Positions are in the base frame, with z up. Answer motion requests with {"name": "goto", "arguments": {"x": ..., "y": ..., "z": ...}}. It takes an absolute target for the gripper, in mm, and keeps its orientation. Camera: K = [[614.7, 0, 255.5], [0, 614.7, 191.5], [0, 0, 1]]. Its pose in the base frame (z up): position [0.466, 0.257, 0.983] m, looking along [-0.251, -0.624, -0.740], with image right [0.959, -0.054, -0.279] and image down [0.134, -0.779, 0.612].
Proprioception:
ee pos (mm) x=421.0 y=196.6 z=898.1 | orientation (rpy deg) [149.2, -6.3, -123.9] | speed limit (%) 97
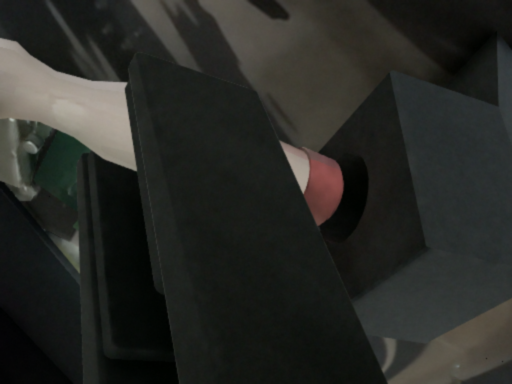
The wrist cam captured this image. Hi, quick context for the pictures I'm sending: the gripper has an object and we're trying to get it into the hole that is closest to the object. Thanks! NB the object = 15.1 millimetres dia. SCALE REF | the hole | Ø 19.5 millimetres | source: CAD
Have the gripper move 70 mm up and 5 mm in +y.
{"name": "goto", "arguments": {"x": 421.0, "y": 201.6, "z": 968.1}}
